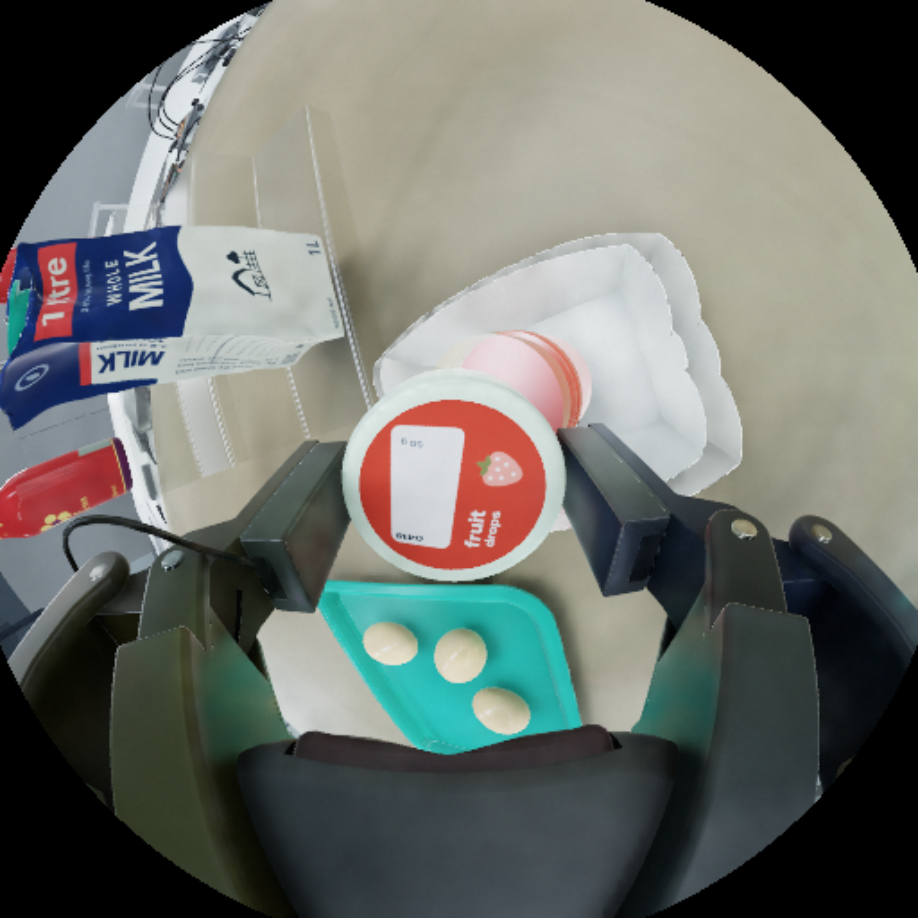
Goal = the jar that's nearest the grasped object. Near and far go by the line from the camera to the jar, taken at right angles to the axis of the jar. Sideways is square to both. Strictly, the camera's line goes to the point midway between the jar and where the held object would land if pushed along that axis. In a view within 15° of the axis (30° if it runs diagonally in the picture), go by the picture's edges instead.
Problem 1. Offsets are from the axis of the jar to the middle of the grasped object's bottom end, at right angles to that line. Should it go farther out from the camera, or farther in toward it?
Farther in toward the camera, 9.9 mm.
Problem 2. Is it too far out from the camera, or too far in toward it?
Too far out from the camera, 9.9 mm.
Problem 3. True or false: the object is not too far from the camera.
False
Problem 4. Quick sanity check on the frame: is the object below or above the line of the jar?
Below
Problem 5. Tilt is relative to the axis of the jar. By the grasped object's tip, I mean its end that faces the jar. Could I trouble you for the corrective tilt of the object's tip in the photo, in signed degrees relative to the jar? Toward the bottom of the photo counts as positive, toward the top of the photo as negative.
+15.3°
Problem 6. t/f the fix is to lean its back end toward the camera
false
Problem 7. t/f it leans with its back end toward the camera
true
